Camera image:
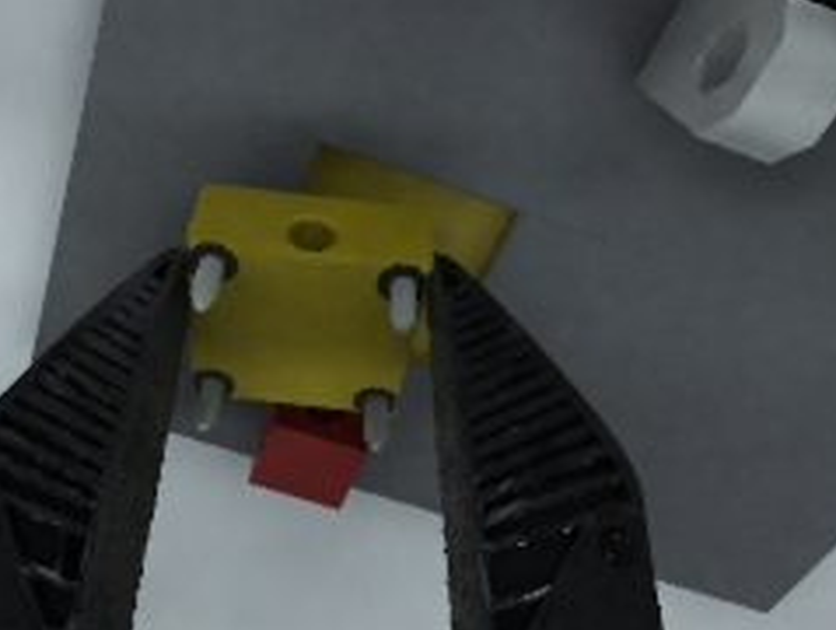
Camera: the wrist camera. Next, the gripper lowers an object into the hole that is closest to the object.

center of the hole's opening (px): (381, 265)
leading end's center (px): (308, 274)
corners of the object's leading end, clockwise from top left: (205, 180), (427, 205), (393, 351), (207, 331)
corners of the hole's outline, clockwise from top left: (318, 140), (522, 212), (436, 372), (254, 313)
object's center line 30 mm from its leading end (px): (295, 381)
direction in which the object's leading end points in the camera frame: [0.07, -0.62, 0.78]
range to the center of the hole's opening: 16.7 cm
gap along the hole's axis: 6.9 mm
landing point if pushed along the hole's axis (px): (310, 258)
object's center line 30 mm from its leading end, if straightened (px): (295, 357)
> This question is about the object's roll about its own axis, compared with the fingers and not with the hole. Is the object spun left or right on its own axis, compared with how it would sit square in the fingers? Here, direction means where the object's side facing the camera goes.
right
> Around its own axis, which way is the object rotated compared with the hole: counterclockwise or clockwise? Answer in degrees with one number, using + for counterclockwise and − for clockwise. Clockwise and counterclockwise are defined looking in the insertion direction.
13
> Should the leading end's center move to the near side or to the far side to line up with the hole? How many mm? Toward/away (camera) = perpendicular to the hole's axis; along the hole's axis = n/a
far side, 0.7 mm
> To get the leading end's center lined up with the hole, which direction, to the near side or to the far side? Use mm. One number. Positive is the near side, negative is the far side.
-0.7
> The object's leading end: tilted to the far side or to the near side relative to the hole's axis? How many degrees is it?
near side, 12 degrees
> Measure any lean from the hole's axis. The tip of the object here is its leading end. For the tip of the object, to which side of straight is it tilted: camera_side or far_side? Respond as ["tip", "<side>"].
["tip", "camera_side"]
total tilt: 12 degrees
